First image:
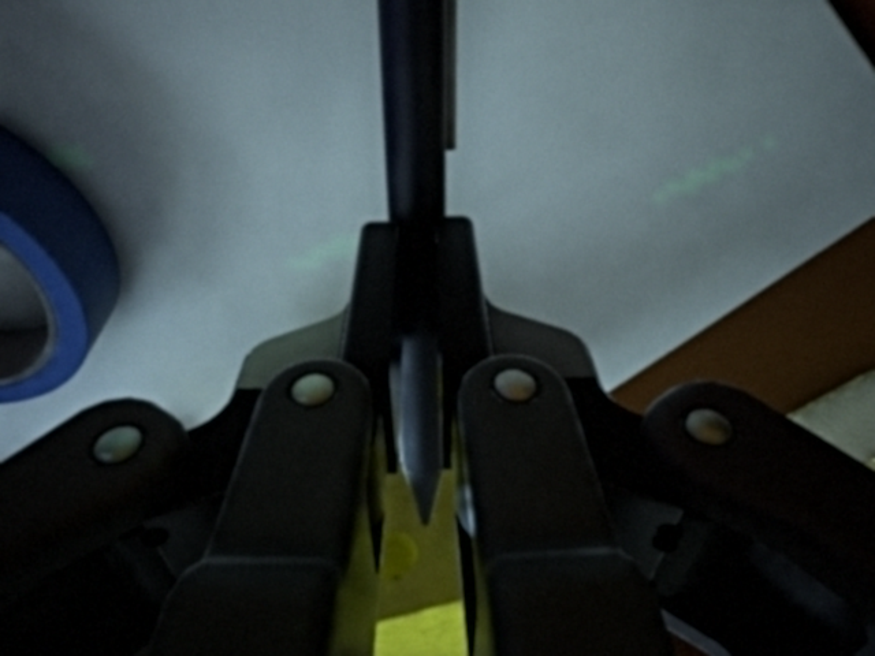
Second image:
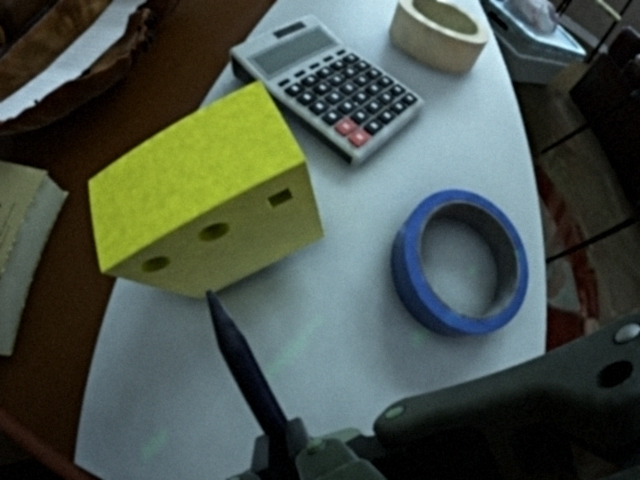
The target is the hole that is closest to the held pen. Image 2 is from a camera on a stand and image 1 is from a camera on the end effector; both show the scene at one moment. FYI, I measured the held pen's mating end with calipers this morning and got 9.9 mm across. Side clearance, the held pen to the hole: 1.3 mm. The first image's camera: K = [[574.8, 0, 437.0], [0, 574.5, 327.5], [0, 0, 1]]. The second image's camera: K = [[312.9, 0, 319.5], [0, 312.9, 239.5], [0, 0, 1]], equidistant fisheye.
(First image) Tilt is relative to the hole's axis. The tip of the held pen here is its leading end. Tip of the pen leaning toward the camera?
Yes
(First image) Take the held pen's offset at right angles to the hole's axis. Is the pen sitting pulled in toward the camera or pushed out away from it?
Pulled in toward the camera, 2.2 mm.
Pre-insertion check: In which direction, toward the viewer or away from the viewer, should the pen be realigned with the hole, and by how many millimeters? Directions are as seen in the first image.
Away from the viewer, 2.2 mm
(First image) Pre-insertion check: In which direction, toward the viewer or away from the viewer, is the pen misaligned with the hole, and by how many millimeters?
Toward the viewer, 2.2 mm
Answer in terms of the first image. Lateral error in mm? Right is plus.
8.7 mm
